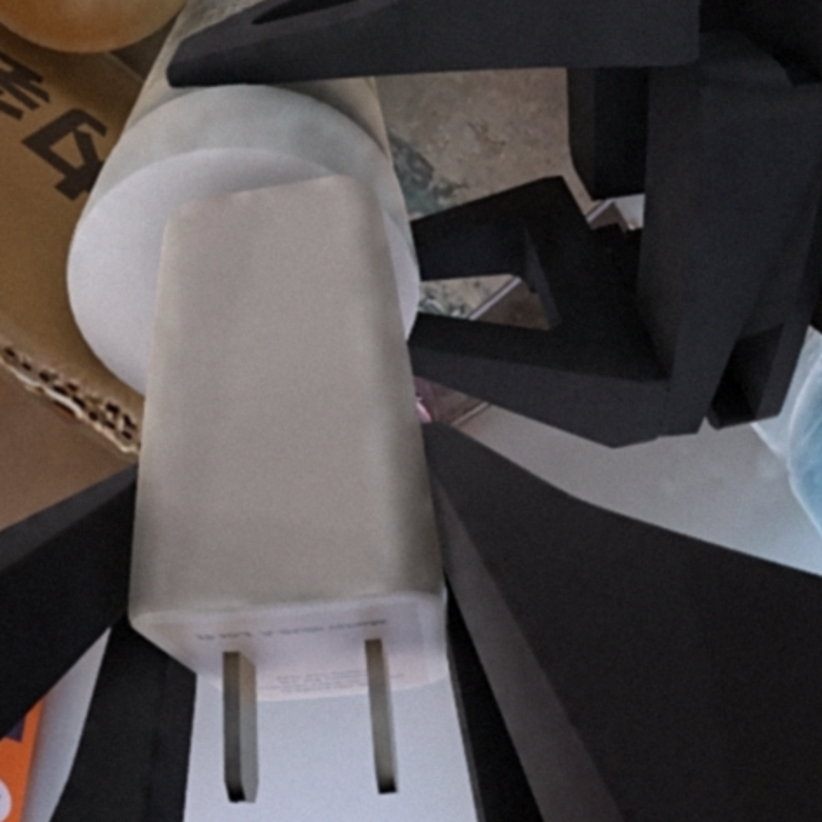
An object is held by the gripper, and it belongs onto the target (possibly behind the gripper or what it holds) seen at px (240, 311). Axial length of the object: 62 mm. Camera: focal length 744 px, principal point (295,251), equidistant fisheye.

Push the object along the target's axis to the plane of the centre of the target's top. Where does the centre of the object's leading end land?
(295,277)

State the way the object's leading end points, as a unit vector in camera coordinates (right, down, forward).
[-0.04, -0.71, 0.71]

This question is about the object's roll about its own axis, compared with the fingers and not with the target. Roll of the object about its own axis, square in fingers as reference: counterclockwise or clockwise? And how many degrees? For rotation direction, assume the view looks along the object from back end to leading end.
counterclockwise, 1°

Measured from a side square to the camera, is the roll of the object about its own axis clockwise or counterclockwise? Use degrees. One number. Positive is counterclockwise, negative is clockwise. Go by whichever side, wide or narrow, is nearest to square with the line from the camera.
9

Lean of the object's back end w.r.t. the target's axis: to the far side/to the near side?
far side

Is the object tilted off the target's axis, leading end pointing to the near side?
yes

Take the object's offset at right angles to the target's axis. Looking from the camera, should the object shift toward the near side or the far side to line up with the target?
Far side

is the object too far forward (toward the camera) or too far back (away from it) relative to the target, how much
too far forward, 7 mm

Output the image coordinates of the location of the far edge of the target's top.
(237,427)

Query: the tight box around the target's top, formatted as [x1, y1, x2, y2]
[66, 155, 416, 426]

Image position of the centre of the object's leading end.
(295,295)

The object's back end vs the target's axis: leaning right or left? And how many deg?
right, 3°

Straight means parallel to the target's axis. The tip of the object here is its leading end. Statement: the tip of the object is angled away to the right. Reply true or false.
false
